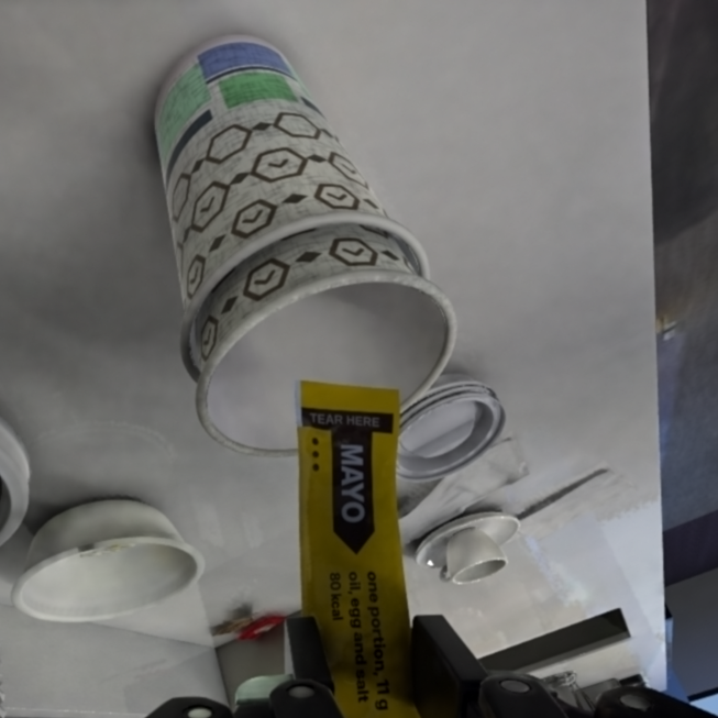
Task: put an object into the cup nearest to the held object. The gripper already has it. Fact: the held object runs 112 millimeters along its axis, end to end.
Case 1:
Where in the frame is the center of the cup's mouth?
[326, 380]
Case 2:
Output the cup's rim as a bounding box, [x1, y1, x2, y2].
[206, 283, 448, 452]
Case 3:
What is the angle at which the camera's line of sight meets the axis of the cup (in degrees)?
56°
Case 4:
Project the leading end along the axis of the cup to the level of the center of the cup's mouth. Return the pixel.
[320, 314]
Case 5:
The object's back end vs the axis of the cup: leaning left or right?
left
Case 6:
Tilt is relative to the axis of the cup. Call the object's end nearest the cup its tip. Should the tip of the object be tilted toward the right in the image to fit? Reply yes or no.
no
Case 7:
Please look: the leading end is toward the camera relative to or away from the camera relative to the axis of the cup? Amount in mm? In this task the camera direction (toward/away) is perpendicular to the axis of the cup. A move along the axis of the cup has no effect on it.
toward, 32.7 mm
